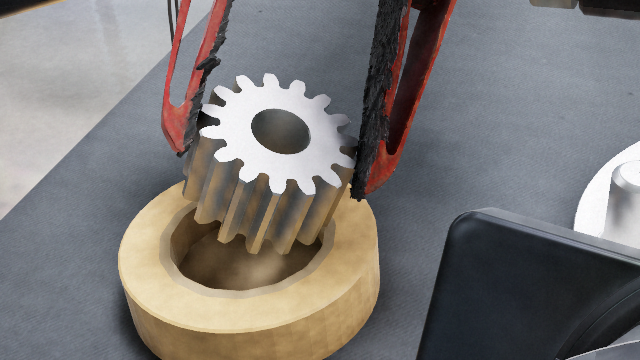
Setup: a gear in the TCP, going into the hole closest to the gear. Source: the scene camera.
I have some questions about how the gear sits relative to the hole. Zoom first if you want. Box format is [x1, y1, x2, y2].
[60, 50, 370, 360]
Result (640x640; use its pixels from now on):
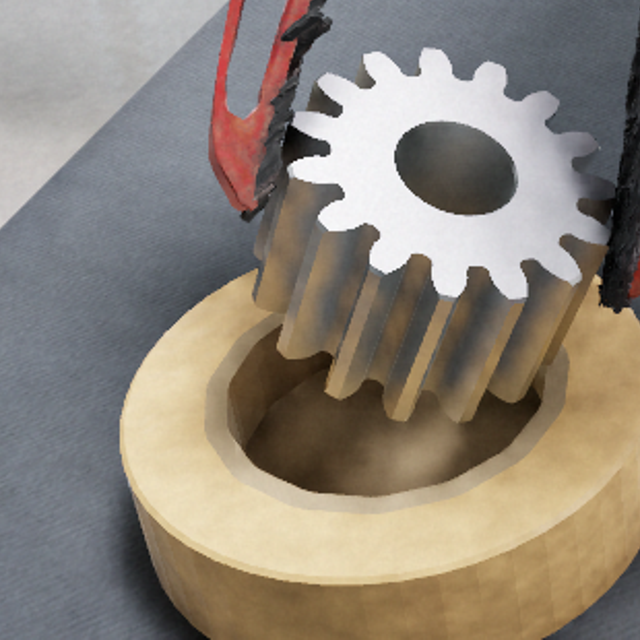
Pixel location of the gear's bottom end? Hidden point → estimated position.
(408, 294)
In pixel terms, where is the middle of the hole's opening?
(386, 383)
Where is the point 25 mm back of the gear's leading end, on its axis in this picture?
(456, 168)
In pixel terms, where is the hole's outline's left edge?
(225, 411)
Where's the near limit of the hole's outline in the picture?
(403, 493)
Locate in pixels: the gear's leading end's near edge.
(416, 425)
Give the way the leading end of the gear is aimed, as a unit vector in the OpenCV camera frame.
[-0.29, 0.63, 0.72]
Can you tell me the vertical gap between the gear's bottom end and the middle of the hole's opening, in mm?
12 mm
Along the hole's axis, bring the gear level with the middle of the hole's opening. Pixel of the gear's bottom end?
(419, 361)
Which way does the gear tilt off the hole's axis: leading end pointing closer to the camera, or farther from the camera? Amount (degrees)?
Farther, 16°
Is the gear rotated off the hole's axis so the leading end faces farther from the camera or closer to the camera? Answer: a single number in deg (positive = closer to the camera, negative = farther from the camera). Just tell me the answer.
-16
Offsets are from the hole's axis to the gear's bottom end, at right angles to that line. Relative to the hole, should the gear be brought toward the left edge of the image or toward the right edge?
It should be brought toward the left edge.
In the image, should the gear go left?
Yes
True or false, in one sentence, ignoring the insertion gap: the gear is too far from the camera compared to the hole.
True, it is too far from the camera.
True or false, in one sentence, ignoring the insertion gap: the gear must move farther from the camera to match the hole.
False, it must not move farther from the camera.
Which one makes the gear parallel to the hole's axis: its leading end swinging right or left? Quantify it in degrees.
Right, 19°
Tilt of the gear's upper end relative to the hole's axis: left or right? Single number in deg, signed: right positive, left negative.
+19
